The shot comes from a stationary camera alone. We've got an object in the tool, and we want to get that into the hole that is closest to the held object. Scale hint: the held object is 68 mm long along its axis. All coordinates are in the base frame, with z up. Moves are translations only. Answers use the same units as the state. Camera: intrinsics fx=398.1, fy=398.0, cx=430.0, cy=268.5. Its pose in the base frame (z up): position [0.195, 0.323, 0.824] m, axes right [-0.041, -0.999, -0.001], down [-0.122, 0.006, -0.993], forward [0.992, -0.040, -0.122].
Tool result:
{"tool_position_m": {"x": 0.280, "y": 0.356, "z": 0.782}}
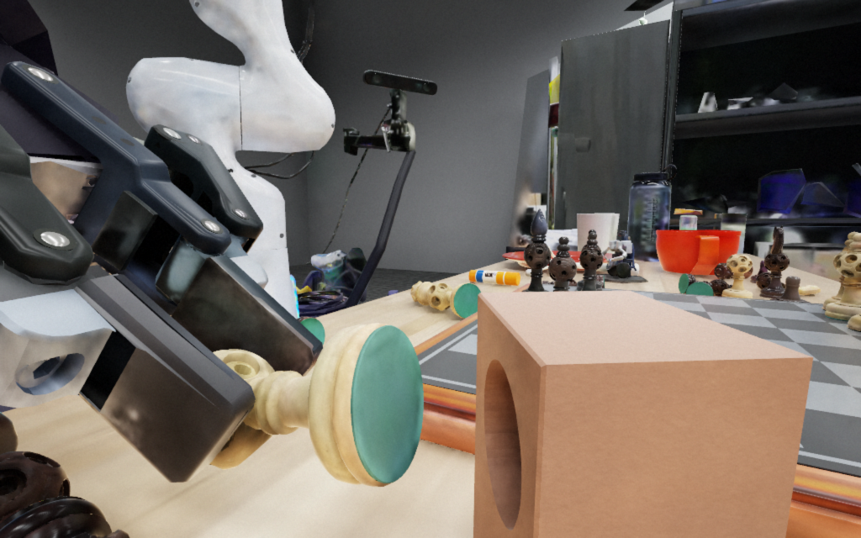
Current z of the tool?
0.782 m
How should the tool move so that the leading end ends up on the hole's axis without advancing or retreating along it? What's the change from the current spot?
{"x": 0.000, "y": 0.000, "z": -0.008}
